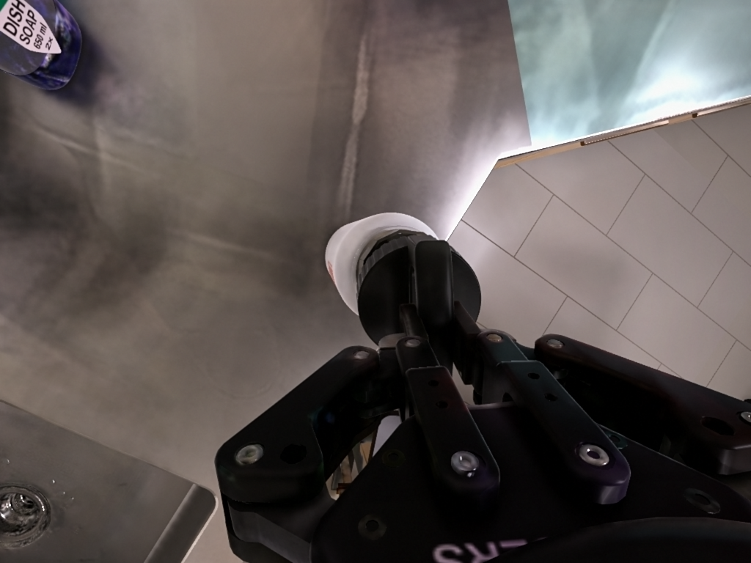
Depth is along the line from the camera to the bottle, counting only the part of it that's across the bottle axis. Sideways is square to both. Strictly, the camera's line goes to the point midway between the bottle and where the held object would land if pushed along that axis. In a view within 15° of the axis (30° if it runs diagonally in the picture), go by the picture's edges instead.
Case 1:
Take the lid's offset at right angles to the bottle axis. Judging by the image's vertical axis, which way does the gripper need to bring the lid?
Up
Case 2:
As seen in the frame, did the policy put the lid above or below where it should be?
Below
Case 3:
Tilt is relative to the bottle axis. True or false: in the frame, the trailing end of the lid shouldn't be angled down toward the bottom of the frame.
True
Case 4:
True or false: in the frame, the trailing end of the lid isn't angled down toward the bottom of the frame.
False
